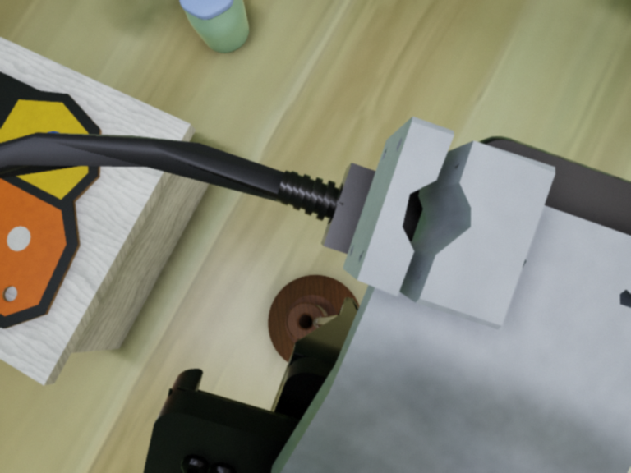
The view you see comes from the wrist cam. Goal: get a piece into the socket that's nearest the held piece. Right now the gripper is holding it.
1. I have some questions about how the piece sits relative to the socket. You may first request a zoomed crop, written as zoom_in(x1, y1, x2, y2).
zoom_in(260, 270, 360, 370)
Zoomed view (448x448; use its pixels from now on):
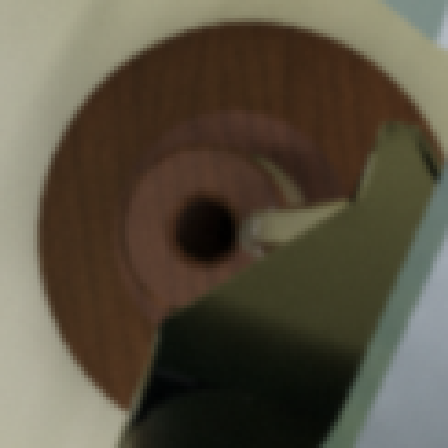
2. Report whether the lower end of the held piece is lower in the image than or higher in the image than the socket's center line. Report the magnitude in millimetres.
Lower, 1 mm
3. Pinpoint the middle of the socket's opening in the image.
(204, 230)
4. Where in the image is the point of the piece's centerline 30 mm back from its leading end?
(289, 234)
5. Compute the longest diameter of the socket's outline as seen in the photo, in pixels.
70 px
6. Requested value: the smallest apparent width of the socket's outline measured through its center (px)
68 px
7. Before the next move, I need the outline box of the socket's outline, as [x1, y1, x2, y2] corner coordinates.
[170, 195, 238, 265]
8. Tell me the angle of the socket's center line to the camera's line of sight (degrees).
7°
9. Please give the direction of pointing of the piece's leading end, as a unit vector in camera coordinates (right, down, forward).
[-0.12, 0.18, 0.98]
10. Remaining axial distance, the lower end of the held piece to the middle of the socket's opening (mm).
Hard to tell when looking along the axis: roughly 0 to 11 mm. A look from the side would help.
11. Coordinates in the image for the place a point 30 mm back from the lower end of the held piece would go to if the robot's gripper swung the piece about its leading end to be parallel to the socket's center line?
(239, 233)
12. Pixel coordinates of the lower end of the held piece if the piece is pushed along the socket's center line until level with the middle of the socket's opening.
(263, 234)
